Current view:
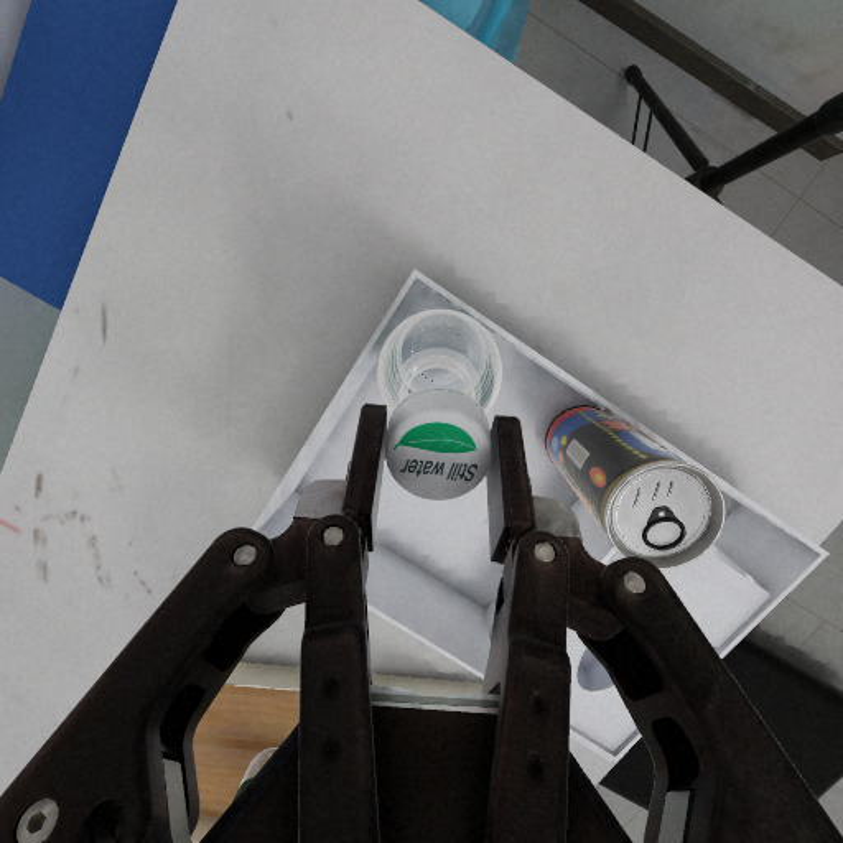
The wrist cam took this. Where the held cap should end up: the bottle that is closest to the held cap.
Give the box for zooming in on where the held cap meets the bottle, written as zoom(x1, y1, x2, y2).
zoom(270, 350, 520, 600)
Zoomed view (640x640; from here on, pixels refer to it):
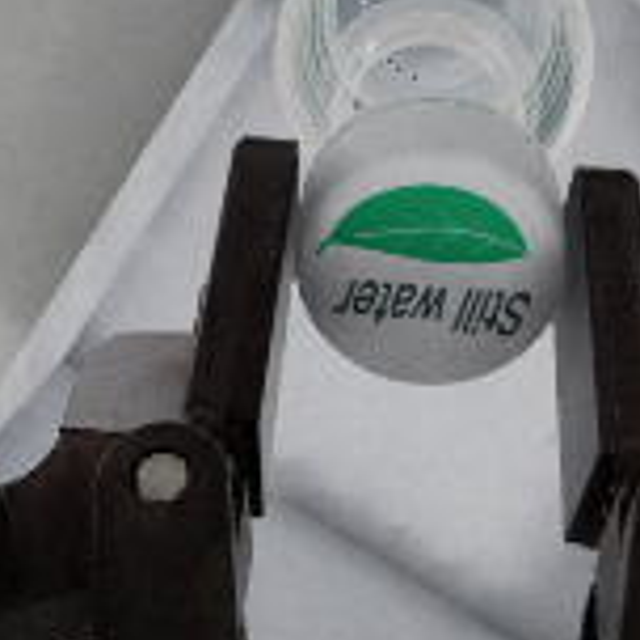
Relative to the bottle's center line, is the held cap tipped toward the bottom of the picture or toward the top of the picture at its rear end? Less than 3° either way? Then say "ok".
down
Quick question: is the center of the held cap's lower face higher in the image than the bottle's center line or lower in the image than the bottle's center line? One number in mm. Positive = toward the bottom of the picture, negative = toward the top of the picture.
10
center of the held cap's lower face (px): (430, 212)
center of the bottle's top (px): (426, 128)
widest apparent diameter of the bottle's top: 198 px
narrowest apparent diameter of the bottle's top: 194 px
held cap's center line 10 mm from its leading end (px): (430, 250)
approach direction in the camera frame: [0.05, -0.23, 0.97]
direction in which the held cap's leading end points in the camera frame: [0.03, -0.42, 0.91]
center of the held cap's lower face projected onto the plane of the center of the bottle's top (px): (431, 201)
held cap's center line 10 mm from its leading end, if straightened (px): (429, 234)
